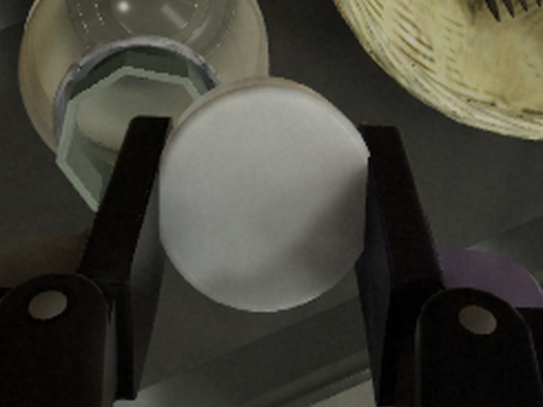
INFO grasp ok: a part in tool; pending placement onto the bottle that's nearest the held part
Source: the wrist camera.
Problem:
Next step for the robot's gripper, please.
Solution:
Swing the part's tail end 2° to the right and 13° further from the camera, pivoting on its leading end. Shift the part 20.0 mm to the left and 5.1 mm nearer to the camera. Then push it straight on.
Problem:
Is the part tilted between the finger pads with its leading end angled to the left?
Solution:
yes
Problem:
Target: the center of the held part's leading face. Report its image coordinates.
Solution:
(261, 177)
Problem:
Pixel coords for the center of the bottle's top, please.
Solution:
(139, 145)
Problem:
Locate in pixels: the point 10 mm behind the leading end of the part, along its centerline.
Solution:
(265, 191)
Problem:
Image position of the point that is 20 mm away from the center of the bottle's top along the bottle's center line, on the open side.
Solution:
(132, 199)
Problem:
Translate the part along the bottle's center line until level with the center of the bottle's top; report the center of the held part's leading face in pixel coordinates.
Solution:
(256, 160)
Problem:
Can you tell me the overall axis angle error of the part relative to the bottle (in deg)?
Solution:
14°
